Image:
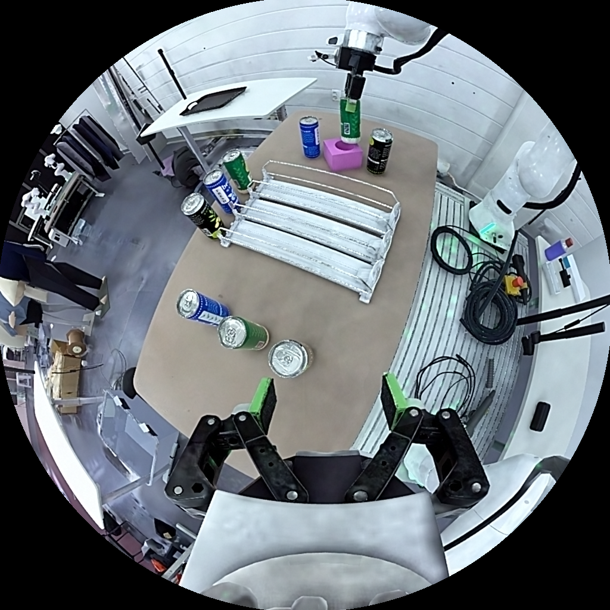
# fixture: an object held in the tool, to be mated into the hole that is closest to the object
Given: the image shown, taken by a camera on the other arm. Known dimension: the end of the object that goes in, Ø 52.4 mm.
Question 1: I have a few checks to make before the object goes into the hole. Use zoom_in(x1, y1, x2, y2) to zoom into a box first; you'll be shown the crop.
zoom_in(290, 80, 390, 180)
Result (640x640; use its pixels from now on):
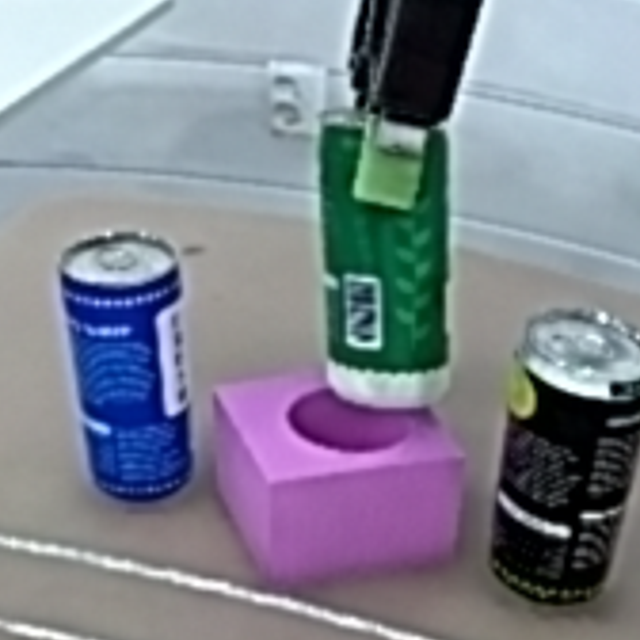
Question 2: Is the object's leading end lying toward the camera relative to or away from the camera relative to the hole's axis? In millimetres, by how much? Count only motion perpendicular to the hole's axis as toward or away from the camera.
Can't tell exactly from this view: somewhere between 2.0 mm away and 16.0 mm away. I'd look again from closer, or from another side.
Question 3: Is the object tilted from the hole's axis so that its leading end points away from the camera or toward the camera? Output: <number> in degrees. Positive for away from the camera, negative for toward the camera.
-13
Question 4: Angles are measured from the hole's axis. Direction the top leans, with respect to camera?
Away from the camera.
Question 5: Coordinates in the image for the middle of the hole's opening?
(350, 418)
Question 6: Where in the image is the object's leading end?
(388, 391)
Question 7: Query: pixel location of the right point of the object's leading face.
(443, 394)
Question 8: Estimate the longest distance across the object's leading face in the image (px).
109
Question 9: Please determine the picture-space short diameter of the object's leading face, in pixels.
34
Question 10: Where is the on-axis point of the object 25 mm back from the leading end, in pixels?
(388, 341)
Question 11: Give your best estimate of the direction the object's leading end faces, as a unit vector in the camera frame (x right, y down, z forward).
[0.12, 0.44, 0.89]
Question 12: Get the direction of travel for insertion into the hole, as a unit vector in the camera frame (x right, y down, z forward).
[0.11, 0.21, 0.97]
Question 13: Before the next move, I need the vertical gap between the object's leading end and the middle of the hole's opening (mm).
12.0
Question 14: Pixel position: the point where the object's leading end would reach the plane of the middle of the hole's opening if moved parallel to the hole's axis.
(387, 412)
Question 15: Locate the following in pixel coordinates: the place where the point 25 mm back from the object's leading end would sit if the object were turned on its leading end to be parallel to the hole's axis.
(391, 346)
